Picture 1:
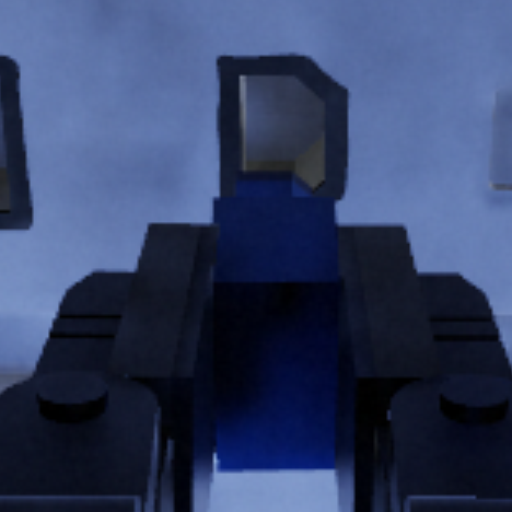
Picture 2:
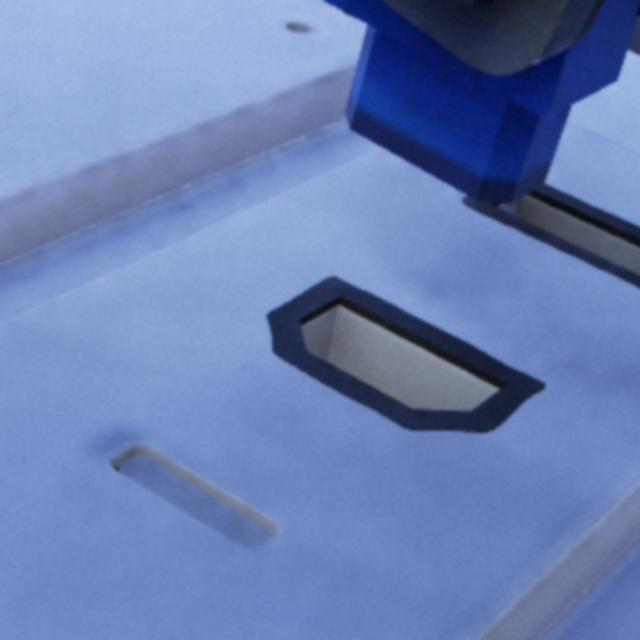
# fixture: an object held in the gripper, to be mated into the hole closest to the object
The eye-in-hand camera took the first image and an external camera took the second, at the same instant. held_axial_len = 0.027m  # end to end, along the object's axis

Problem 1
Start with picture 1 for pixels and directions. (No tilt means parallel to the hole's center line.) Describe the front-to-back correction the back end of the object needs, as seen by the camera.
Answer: Leaning away from the camera
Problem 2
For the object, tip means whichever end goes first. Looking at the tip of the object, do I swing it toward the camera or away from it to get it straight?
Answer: Toward
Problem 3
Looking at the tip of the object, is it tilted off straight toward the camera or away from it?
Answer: Away
